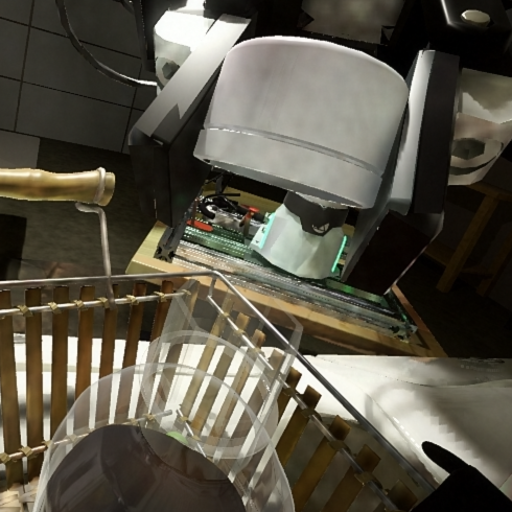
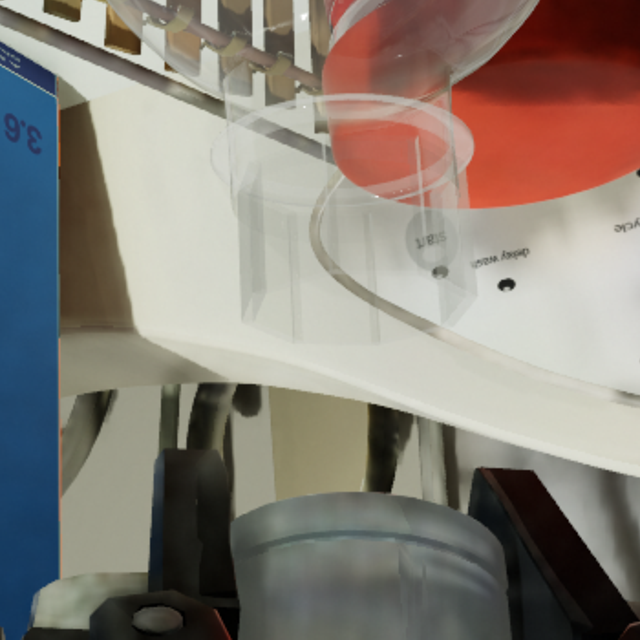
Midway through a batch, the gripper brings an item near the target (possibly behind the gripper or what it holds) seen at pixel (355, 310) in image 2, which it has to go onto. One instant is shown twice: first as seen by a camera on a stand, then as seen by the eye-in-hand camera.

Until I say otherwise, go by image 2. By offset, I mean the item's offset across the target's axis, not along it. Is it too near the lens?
No

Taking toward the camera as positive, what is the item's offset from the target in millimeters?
-2.6 mm

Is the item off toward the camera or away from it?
away

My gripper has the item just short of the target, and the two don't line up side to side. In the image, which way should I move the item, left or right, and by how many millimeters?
Right, 1.7 mm

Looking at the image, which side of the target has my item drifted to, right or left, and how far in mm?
Left, 1.7 mm

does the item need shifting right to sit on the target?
yes

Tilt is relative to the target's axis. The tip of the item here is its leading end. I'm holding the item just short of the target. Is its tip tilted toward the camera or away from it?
Away from the camera.

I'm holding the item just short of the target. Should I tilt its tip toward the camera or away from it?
Toward the camera.
